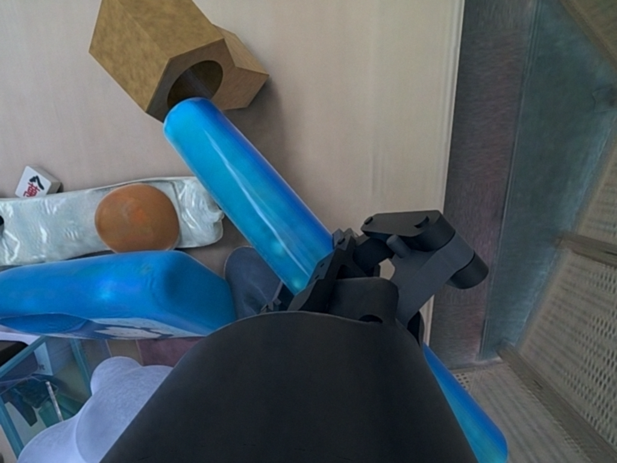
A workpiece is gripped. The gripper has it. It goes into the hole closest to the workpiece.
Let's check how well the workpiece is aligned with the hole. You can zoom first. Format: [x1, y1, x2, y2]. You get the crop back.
[90, 20, 380, 310]
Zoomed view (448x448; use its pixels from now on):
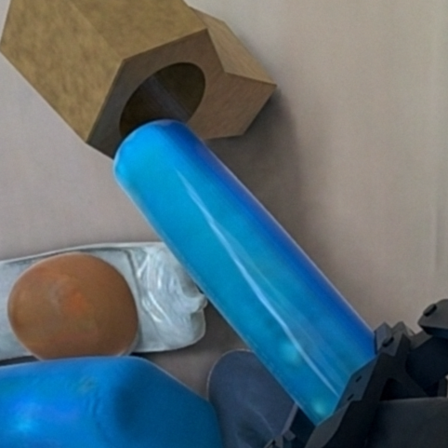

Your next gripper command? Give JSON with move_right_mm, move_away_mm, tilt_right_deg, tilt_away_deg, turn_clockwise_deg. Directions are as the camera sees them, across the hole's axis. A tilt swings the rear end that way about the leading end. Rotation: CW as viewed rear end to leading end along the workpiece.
{"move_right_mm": 19.0, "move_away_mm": -4.8, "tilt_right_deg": 1, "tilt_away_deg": 14, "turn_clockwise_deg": 0}

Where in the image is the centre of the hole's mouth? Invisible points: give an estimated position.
[164, 107]

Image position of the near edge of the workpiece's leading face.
[129, 132]

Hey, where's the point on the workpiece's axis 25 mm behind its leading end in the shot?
[187, 194]

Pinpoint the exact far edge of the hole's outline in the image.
[180, 128]

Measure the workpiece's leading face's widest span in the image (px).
90 px

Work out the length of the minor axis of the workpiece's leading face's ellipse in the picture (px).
65 px

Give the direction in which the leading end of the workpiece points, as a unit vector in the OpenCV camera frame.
[-0.65, -0.75, 0.12]

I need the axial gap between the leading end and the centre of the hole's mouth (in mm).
11.5 mm

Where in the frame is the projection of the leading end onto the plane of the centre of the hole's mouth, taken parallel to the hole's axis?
[138, 138]

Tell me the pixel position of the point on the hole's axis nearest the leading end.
[182, 127]

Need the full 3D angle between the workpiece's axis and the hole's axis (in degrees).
14°
